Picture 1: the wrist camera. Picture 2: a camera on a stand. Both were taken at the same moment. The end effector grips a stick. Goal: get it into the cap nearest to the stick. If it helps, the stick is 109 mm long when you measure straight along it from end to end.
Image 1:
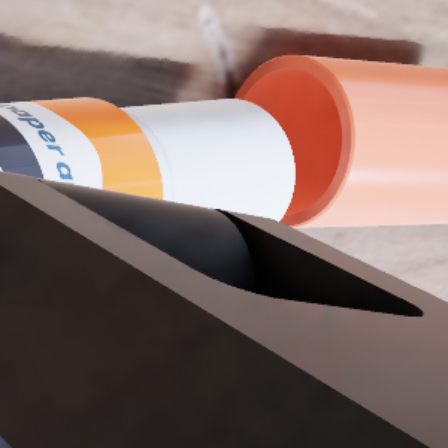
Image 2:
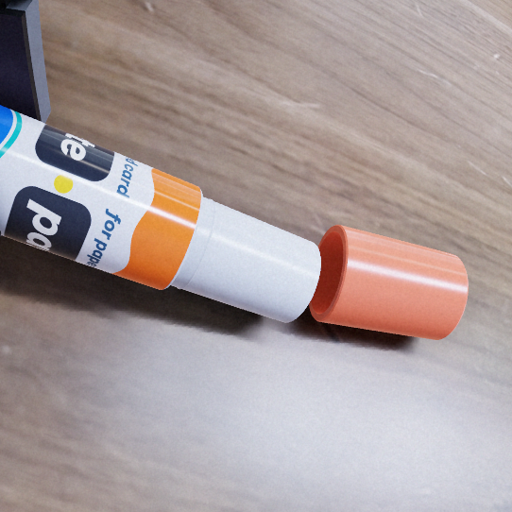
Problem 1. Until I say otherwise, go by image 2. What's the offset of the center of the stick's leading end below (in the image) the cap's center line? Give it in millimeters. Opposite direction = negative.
4
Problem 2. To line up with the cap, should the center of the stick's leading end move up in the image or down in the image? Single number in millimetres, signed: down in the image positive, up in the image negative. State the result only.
-4
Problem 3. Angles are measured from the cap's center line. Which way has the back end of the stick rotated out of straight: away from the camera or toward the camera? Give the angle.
Toward the camera, 9°
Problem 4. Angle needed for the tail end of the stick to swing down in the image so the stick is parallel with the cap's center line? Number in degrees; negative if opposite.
8
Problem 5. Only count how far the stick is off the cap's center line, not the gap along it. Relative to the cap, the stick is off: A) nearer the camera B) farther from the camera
A
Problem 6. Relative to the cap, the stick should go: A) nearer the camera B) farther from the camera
B
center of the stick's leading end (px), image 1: (232, 171)
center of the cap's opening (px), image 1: (284, 141)
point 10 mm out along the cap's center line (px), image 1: (233, 140)
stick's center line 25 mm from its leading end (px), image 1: (121, 187)
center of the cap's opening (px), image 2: (325, 272)
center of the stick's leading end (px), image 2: (297, 282)
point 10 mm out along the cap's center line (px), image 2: (288, 264)
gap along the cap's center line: 8 mm
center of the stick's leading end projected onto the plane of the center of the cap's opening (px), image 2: (327, 287)
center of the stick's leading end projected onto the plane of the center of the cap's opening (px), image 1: (272, 171)
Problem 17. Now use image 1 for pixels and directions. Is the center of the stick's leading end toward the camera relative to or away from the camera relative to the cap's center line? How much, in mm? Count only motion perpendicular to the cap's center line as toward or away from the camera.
away, 2 mm
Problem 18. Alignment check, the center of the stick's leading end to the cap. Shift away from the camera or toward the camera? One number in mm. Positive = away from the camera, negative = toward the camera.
-2
